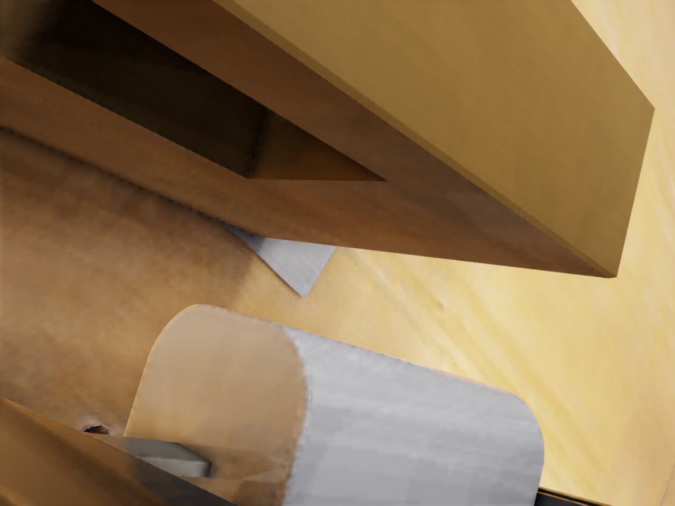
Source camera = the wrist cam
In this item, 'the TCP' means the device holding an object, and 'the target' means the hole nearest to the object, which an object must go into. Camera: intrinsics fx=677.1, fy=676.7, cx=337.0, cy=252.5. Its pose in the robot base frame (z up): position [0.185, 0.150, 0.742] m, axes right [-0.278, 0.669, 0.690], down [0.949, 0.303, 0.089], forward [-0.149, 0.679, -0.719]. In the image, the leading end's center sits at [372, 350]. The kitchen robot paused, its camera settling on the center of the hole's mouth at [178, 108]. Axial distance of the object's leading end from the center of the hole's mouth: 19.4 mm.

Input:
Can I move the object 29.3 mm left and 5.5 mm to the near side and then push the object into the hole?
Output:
Yes. It's already straight, so go ahead.
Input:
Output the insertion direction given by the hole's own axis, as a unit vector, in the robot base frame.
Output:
[-1.00, 0.00, 0.00]
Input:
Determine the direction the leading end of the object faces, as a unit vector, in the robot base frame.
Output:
[-1.00, -0.02, 0.00]
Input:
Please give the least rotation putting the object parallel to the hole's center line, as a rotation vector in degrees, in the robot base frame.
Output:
[0, 0, -1]
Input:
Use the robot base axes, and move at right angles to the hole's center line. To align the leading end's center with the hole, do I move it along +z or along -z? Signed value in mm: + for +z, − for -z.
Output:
-13.8
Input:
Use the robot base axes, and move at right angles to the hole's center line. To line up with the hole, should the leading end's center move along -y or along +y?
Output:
-y
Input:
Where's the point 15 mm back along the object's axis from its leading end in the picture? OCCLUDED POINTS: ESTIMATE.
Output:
[339, 477]
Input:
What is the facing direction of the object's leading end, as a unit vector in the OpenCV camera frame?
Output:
[0.27, -0.95, 0.13]
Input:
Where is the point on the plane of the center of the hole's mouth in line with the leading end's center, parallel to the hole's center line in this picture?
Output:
[415, 197]
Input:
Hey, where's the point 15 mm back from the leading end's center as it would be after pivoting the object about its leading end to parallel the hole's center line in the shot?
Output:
[337, 477]
